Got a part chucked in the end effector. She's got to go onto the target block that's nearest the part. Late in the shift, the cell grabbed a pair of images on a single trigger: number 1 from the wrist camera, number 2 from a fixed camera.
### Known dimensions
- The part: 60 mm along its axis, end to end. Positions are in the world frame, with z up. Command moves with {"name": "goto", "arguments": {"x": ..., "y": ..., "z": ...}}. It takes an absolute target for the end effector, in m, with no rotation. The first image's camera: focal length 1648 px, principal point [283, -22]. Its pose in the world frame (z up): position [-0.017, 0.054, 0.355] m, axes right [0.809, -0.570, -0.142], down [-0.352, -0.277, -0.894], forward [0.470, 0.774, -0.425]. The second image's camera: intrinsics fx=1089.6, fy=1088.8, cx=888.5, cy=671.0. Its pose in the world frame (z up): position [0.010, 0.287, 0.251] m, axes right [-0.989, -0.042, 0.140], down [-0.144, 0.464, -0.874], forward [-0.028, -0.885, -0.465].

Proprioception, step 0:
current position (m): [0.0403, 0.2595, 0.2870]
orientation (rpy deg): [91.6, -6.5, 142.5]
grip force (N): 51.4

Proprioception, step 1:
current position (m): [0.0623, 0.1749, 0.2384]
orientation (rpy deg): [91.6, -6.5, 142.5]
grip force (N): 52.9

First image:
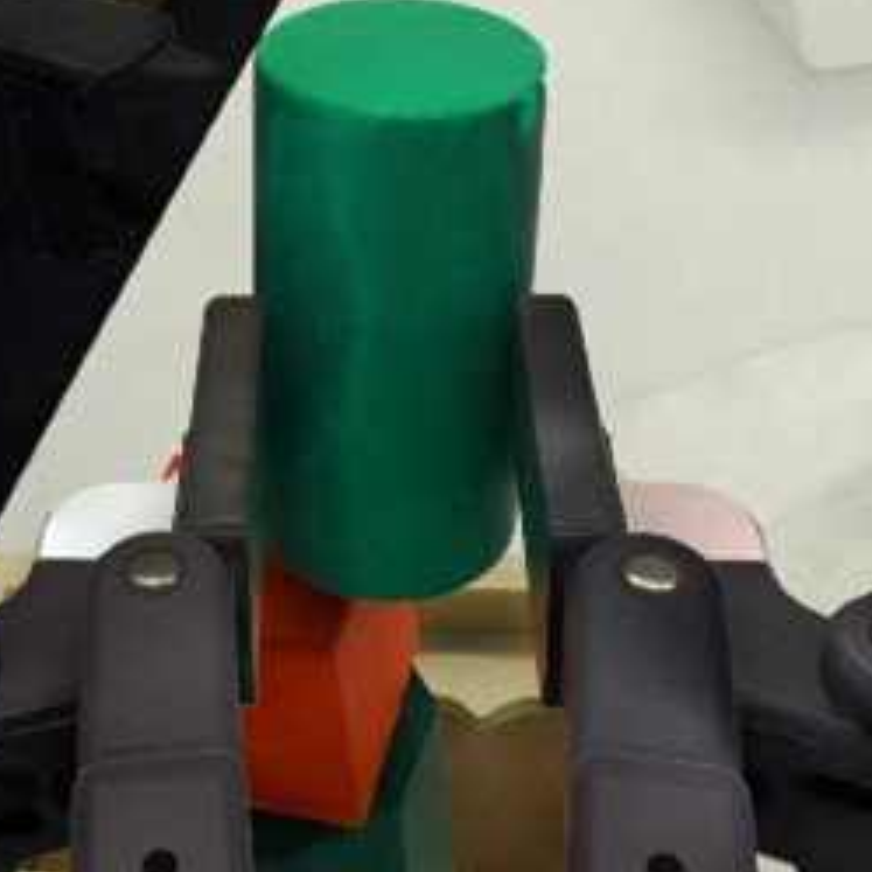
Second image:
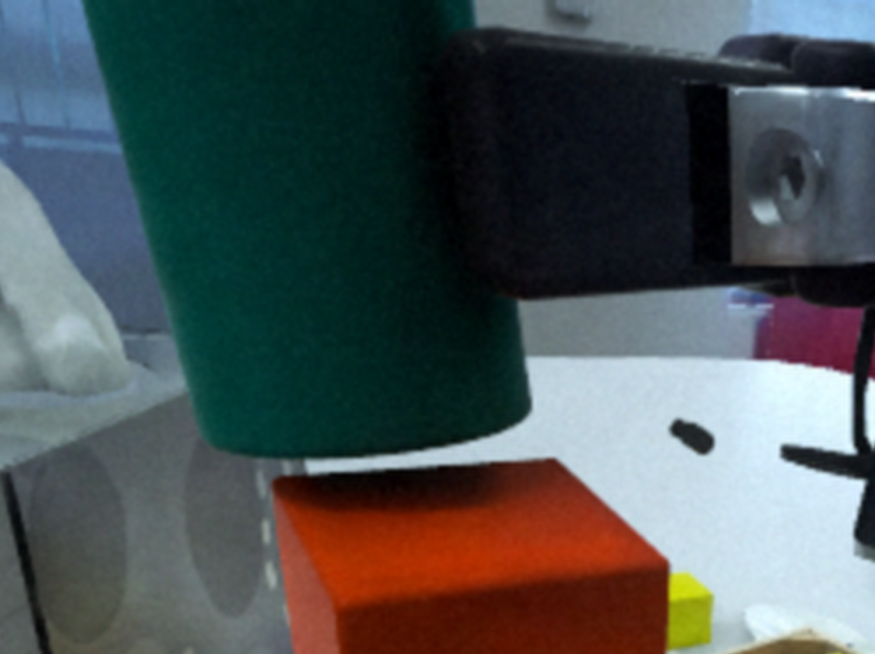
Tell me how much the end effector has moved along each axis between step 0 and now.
[0.0220, -0.0846, -0.0486]

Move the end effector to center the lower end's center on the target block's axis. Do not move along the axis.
{"name": "goto", "arguments": {"x": 0.0492, "y": 0.1858, "z": 0.2384}}

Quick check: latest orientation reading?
[91.6, -6.5, 142.5]
